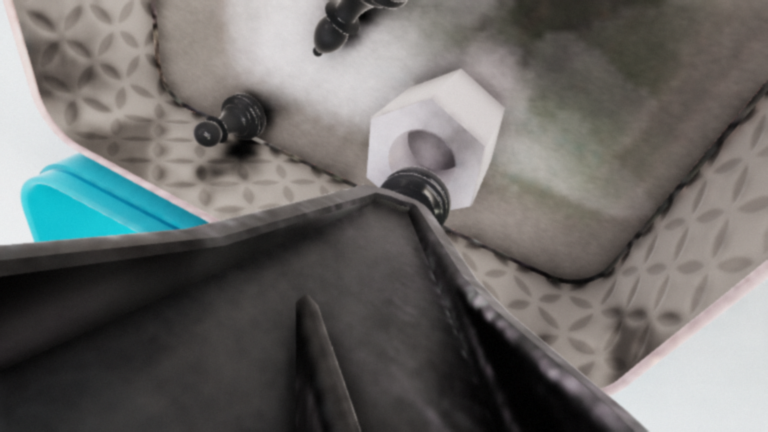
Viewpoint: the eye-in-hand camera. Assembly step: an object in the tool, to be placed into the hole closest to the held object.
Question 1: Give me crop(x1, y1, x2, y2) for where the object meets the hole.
crop(330, 80, 510, 260)
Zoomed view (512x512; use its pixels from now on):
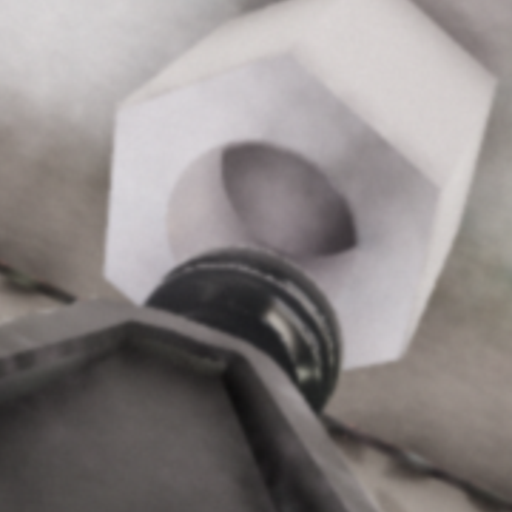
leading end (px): (246, 336)
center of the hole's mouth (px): (258, 236)
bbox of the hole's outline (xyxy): [165, 140, 357, 325]
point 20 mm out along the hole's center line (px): (174, 347)
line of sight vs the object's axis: 34 deg
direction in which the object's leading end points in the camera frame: [0.38, -0.50, 0.78]
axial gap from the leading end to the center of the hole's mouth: 11 mm
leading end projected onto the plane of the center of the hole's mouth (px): (287, 276)
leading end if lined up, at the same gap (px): (215, 293)
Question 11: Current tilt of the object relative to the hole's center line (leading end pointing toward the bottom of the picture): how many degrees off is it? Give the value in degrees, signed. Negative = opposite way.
0
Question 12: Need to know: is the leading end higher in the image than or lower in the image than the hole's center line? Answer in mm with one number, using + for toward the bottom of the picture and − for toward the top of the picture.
3
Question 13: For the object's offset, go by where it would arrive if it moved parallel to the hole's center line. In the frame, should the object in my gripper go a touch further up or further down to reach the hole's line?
up
